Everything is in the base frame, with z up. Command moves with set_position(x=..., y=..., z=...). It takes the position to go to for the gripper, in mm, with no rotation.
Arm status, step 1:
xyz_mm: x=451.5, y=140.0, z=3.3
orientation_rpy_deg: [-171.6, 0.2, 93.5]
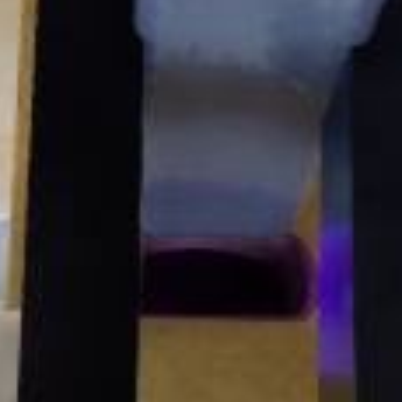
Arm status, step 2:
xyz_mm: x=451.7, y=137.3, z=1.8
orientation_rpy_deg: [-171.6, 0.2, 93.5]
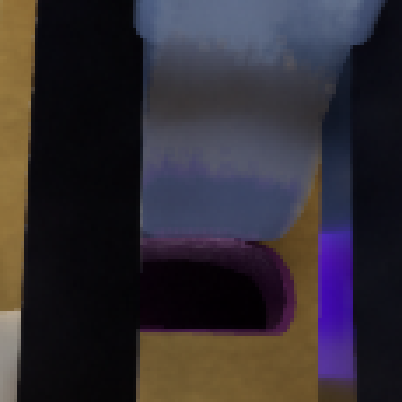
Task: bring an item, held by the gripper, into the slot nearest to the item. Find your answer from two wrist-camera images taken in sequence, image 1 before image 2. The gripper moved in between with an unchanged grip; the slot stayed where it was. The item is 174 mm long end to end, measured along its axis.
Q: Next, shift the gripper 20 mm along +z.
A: set_position(x=451.7, y=137.3, z=21.8)
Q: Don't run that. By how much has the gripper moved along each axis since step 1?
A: x=0.2, y=-2.7, z=-1.5
